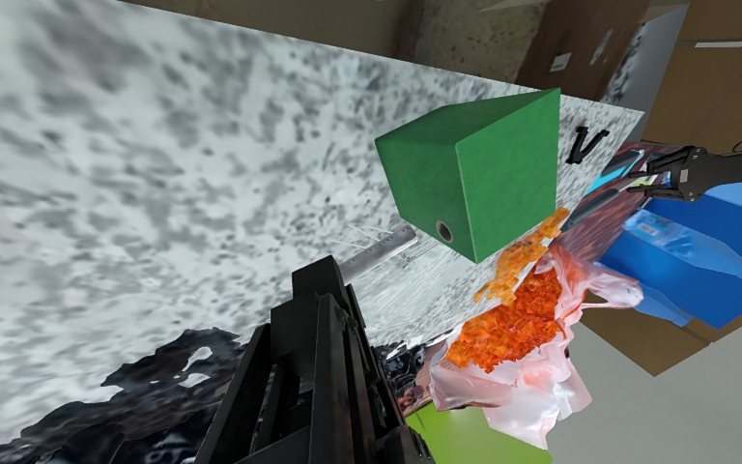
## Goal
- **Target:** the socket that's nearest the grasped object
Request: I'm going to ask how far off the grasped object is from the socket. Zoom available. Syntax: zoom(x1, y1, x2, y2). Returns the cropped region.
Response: zoom(340, 150, 490, 300)
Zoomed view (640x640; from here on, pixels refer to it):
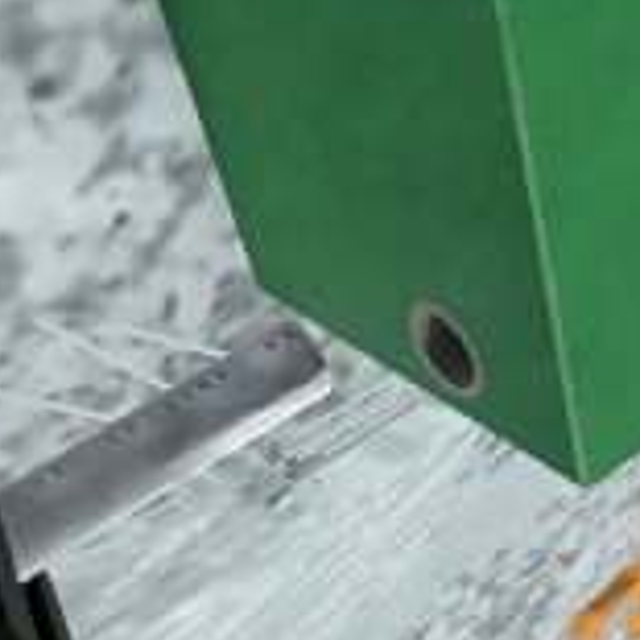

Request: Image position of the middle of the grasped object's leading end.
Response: (305, 355)

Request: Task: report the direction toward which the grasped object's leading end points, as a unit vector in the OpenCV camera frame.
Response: [0.85, -0.49, 0.19]

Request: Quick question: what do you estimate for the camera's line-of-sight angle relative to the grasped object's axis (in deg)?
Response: 71 degrees

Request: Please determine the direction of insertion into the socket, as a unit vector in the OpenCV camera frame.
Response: [0.85, -0.49, 0.18]

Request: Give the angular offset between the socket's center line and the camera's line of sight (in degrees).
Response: 65 degrees

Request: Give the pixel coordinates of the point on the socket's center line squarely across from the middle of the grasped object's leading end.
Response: (324, 423)

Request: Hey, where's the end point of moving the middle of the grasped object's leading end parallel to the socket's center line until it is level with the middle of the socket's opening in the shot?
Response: (432, 280)

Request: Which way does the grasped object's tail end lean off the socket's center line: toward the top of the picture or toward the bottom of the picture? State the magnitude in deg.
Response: down, 1 degree

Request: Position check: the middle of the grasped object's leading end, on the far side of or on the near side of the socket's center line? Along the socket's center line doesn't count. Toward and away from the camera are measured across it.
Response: near side

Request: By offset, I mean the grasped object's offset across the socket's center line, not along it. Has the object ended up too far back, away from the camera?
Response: No
